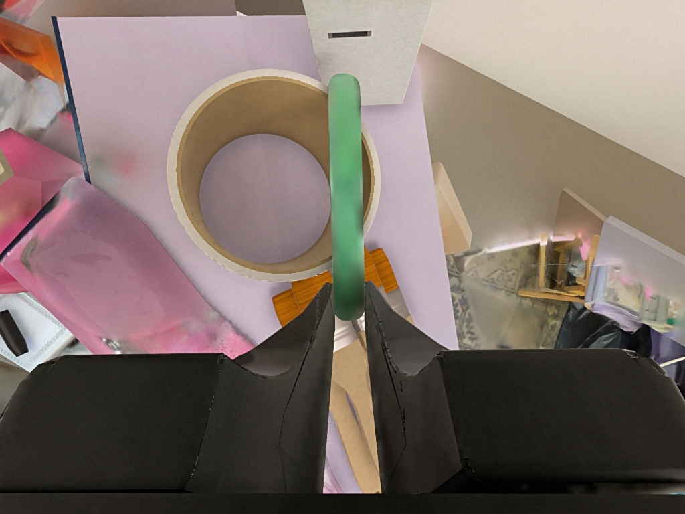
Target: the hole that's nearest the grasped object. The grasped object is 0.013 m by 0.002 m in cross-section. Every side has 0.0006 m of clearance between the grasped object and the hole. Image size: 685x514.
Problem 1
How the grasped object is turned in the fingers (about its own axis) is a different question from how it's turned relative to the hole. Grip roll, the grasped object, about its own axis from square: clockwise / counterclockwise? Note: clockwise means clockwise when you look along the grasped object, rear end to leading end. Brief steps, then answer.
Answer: Across its leading end, its midline runs from (331, 73) to (355, 75)
Square in the fingers, that would run from (331, 75) to (355, 74)
So it's rolled about 14° clockwise
So: Clockwise
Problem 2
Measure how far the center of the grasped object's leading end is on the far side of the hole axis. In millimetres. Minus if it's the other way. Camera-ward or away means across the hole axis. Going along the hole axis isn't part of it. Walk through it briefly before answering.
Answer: Leading end at (343, 74), hole at (349, 34)
Gap along the axis ≈ 15.9 mm
Pushed straight in, it lands at (342, 34)
Its miss has a component of 0.5 px towards the camera
Scale that way ≈ 1.4 px/mm
Offset = 0.5 / 1.4 = 0.4 mm
So: -0.4
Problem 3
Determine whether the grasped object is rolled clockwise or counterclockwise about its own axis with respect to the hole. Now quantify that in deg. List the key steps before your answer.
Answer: Across its leading end, its midline runs from (331, 73) to (355, 75)
Matched to the hole, that would run from (331, 75) to (355, 74)
So it's rolled about 14° clockwise
So: Clockwise, 14°
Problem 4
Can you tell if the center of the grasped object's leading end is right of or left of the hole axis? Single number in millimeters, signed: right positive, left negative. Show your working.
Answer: Leading end at (343, 74), hole at (349, 34)
Gap along the axis ≈ 15.9 mm
Pushed straight in, it lands at (342, 34)
Its miss has a component of 7.0 px left
Scale that way ≈ 2.49 px/mm
Offset = 7.0 / 2.49 = 2.8 mm
So: -2.8
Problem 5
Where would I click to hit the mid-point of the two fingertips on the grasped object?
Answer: (347, 278)
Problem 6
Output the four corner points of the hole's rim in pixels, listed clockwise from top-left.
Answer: (331, 33), (367, 31), (367, 36), (332, 37)
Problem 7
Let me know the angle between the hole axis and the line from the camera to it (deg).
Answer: 61°
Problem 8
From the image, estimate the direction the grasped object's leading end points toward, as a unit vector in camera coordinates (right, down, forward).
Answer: [-0.02, -1.00, -0.03]
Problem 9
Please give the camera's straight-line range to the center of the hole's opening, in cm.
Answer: 17.5 cm
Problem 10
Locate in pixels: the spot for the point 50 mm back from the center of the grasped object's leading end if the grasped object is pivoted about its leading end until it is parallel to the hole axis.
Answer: (347, 199)
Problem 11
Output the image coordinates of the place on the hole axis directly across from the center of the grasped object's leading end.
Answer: (350, 74)
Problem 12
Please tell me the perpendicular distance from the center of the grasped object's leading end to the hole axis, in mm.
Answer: 2.9 mm
